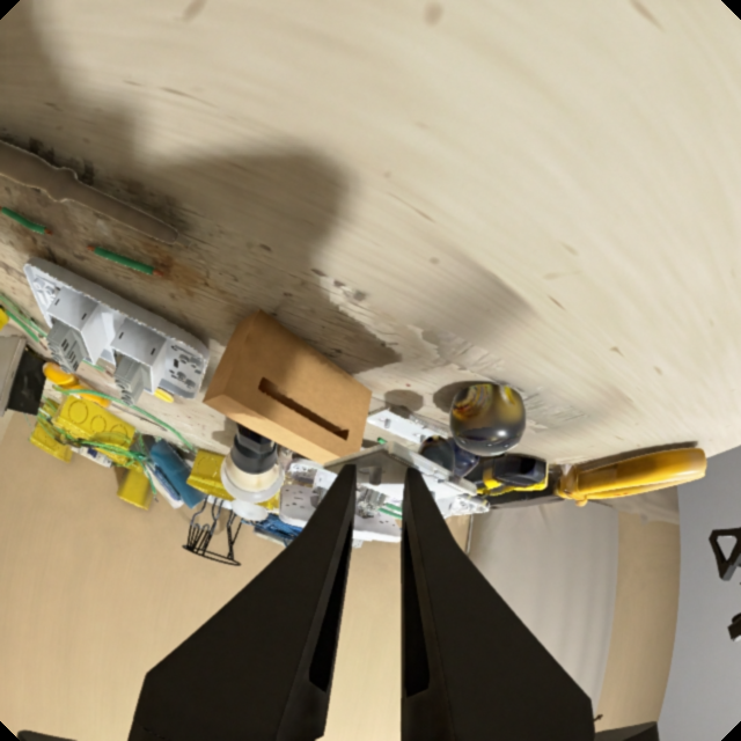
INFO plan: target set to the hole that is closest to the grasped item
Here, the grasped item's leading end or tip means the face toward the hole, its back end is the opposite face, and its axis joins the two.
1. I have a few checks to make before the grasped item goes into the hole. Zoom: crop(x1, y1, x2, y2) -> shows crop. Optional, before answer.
crop(220, 330, 500, 610)
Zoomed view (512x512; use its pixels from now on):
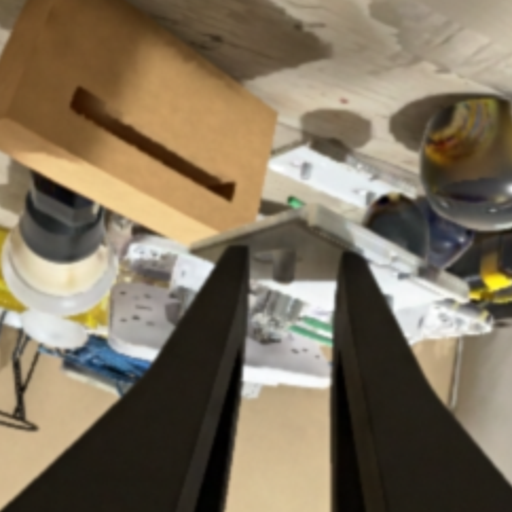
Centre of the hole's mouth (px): (160, 149)
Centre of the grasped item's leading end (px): (278, 287)
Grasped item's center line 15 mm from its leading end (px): (345, 271)
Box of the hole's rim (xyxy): [68, 84, 236, 203]
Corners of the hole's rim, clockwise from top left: (77, 84), (236, 181), (232, 203), (68, 108)
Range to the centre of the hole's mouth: 13.8 cm
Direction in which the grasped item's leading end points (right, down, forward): [-0.73, 0.37, 0.58]
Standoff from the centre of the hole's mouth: 29.3 mm
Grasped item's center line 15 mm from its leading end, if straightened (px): (347, 285)
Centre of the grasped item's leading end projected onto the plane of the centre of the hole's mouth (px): (173, 285)

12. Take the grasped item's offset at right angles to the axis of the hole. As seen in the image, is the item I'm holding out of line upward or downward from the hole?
downward

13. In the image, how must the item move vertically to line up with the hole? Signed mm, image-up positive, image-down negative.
+29.1 mm

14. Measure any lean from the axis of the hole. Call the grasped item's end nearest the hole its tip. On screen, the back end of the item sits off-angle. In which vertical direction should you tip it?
Down

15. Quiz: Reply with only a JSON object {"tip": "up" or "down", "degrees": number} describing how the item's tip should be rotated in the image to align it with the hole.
{"tip": "up", "degrees": 9.4}

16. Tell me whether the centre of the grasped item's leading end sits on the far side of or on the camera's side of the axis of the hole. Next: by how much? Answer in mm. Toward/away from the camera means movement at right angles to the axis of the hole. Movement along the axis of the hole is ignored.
0.2 mm to the camera's side
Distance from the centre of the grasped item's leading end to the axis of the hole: 29.1 mm
